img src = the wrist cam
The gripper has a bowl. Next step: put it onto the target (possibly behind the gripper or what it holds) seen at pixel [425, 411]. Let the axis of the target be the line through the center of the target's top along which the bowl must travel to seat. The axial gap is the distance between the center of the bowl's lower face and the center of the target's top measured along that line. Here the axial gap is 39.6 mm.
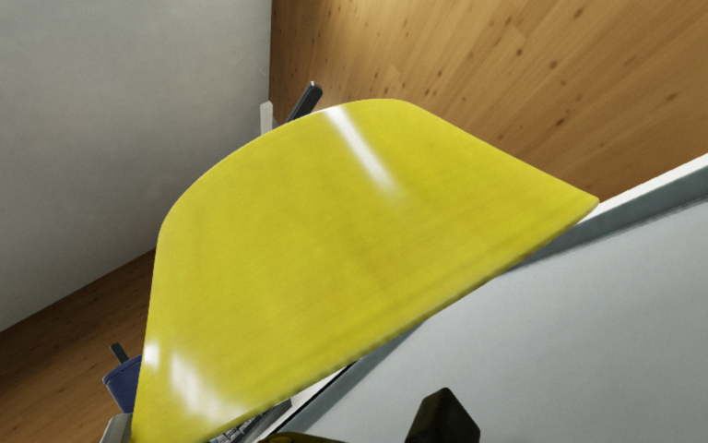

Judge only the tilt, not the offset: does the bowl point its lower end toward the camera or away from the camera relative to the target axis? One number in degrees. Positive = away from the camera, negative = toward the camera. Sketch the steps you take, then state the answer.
If it were straight, the bowl would be seen about 84° from end-on
It's seen about 87° from end-on
Its back end leans 87 - 84 = 3° away from the camera, so its lower end points toward the camera
=> -3
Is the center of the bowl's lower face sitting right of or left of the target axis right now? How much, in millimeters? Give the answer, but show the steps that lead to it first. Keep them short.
Lower end at (374, 322), target at (425, 411)
Gap along the axis ≈ 39.6 mm
Pushed straight on, it lands at (436, 406)
Its miss has a component of 11.5 px right
Scale that way ≈ 2.58 px/mm
Offset = 11.5 / 2.58 = 4.5 mm
=> right, 4.5 mm
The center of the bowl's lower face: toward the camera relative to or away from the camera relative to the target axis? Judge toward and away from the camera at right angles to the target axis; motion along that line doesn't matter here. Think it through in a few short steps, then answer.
Lower end at (374, 322), target at (425, 411)
Gap along the axis ≈ 39.6 mm
Pushed straight on, it lands at (436, 406)
Its miss has a component of 3.4 px toward the camera
Scale that way ≈ 0.97 px/mm
Offset = 3.4 / 0.97 = 3.5 mm
=> toward
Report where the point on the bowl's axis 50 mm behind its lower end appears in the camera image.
(317, 218)
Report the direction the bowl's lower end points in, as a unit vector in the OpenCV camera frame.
[0.48, 0.85, -0.22]
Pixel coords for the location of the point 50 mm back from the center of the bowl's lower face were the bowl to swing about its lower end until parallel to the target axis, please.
(302, 225)
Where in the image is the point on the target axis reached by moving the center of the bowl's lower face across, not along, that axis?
(364, 328)
